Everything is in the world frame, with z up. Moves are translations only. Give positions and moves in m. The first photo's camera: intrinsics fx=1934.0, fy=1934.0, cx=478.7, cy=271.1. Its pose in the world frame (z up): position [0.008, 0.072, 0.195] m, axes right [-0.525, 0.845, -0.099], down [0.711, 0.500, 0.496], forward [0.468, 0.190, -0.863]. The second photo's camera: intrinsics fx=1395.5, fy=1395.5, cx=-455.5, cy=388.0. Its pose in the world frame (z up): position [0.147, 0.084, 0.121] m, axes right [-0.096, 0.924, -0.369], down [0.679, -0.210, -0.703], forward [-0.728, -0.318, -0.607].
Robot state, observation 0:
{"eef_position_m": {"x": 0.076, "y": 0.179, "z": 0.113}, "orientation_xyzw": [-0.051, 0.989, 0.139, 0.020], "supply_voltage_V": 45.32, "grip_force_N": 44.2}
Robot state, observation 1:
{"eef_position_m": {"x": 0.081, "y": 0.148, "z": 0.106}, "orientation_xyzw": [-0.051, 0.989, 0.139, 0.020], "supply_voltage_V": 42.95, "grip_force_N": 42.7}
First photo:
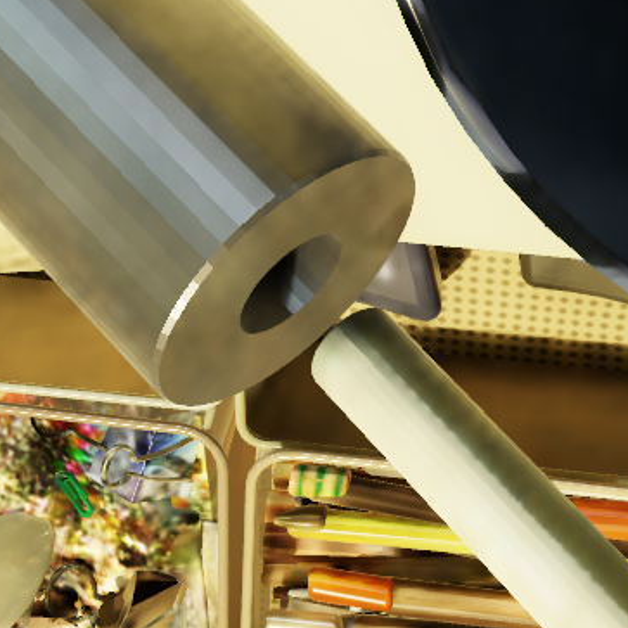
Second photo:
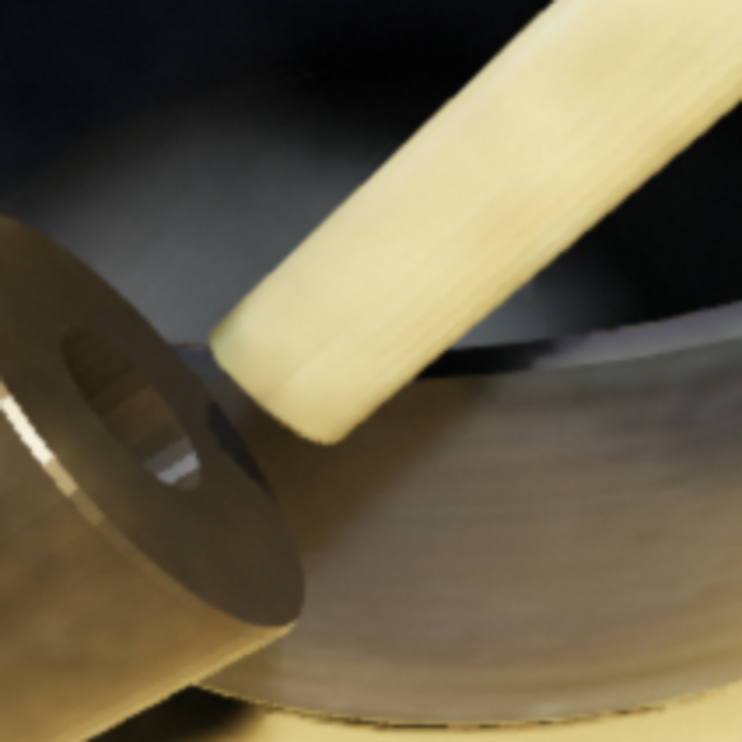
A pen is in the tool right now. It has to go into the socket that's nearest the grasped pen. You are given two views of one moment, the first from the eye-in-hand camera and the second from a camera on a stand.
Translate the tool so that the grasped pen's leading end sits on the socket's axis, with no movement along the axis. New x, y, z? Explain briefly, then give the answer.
Now at {"x": 0.081, "y": 0.148, "z": 0.106}
Move by {"x": -0.002, "y": -0.001, "z": 0.002}
x: 0.081 - 0.002 = 0.079
y: 0.148 - 0.001 = 0.147
z: 0.106 + 0.002 = 0.108
So: {"x": 0.079, "y": 0.147, "z": 0.108}
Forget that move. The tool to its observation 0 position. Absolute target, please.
{"x": 0.076, "y": 0.179, "z": 0.113}
